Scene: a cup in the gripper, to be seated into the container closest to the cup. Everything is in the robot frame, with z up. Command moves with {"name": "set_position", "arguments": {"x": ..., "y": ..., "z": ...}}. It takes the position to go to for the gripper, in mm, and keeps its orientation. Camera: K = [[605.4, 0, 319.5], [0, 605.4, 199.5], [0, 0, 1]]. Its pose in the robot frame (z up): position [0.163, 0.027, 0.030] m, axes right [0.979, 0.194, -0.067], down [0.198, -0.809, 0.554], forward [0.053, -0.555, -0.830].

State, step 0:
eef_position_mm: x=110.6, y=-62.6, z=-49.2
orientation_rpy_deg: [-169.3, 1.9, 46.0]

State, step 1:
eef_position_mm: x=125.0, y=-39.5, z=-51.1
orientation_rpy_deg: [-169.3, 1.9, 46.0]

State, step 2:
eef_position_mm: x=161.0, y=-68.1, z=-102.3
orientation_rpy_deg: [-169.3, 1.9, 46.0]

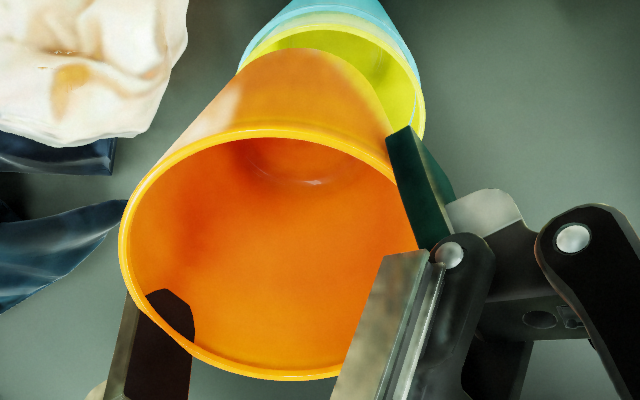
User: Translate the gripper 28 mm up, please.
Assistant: {"name": "set_position", "arguments": {"x": 161.0, "y": -68.1, "z": -74.3}}
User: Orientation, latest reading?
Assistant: [-169.3, 1.9, 46.0]
